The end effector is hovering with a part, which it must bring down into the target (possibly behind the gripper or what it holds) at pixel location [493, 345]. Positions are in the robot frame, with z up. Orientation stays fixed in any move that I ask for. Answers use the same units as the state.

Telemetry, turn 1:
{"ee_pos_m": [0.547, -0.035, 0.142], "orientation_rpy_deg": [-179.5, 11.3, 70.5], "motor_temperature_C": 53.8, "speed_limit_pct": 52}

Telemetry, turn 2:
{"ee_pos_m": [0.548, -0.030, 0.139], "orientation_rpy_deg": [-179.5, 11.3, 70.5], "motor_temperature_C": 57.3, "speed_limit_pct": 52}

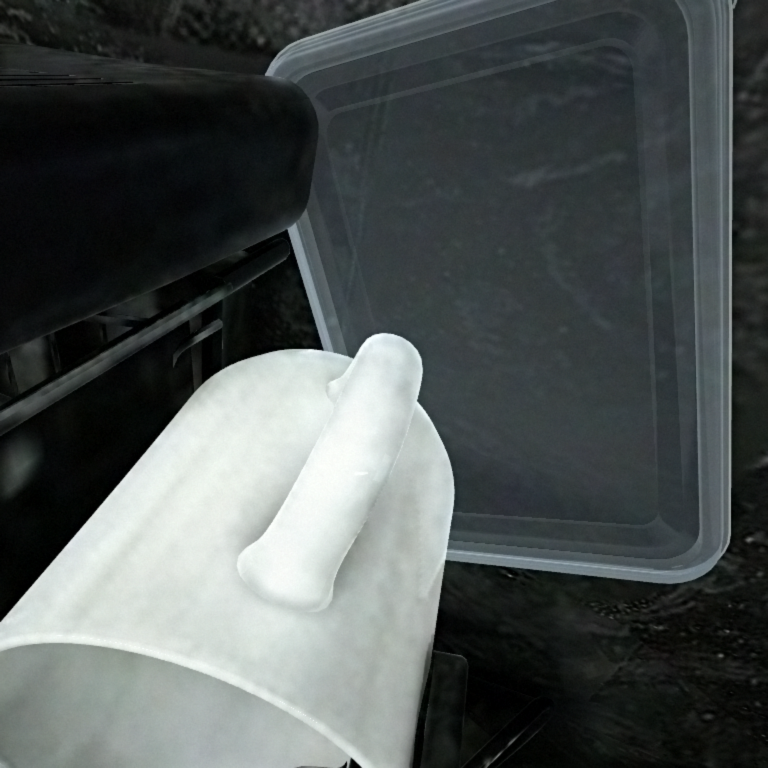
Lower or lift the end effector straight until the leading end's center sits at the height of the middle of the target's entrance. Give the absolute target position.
[0.548, -0.030, 0.063]

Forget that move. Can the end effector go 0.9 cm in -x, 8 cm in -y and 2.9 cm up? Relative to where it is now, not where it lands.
[-0.009, -0.080, 0.029]
